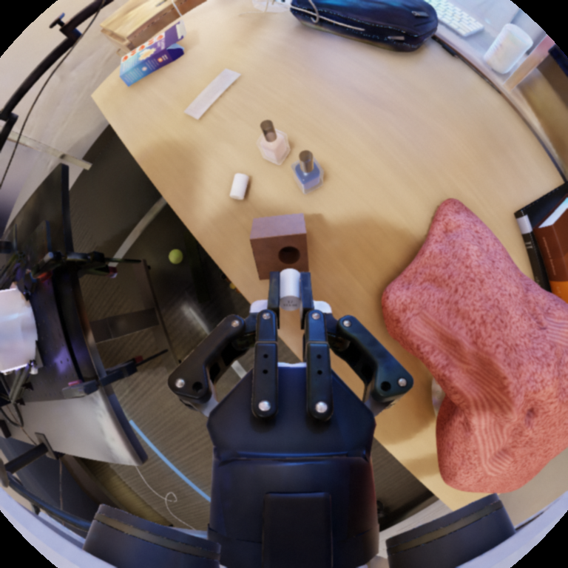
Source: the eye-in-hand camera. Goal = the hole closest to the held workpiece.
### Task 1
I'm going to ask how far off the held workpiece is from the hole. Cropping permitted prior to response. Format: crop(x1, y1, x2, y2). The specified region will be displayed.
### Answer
crop(250, 220, 350, 320)
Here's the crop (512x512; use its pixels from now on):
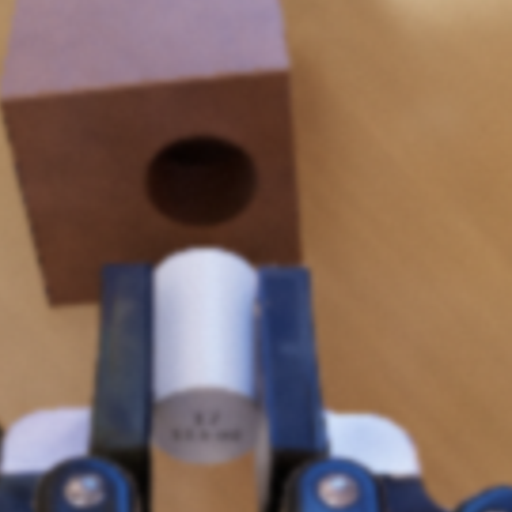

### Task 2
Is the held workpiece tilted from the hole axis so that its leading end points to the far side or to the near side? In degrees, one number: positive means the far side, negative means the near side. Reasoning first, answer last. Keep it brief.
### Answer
If it were straight, the held workpiece would be seen about 42° from end-on
It's seen about 43° from end-on
Its tail end leans 43 - 42 = 1° to the far side, so its leading end points to the near side
=> -1

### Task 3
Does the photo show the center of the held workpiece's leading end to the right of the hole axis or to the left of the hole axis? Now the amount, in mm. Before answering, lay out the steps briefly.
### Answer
Leading end at (204, 291), hole at (201, 182)
Gap along the axis ≈ 19.3 mm
Pushed straight in, it lands at (201, 211)
Its miss has a component of 1.5 px left
Scale that way ≈ 6.24 px/mm
Offset = 1.5 / 6.24 = 0.2 mm
=> Left, 0.2 mm

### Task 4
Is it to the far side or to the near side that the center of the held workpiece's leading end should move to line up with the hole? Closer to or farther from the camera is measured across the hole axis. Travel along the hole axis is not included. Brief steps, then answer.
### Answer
Leading end at (204, 291), hole at (201, 182)
Gap along the axis ≈ 19.3 mm
Pushed straight in, it lands at (201, 211)
Its miss has a component of 29.5 px to the far side
Scale that way ≈ 4.88 px/mm
Offset = 29.5 / 4.88 = 6.0 mm
=> Near side

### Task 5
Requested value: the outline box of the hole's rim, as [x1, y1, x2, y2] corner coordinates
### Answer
[144, 136, 258, 226]

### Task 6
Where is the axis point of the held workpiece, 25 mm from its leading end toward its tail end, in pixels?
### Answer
(206, 414)

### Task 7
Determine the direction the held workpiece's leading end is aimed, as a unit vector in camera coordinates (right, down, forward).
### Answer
[0.01, -0.70, 0.71]

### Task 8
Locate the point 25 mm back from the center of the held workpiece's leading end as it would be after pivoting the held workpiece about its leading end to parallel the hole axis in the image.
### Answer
(209, 412)
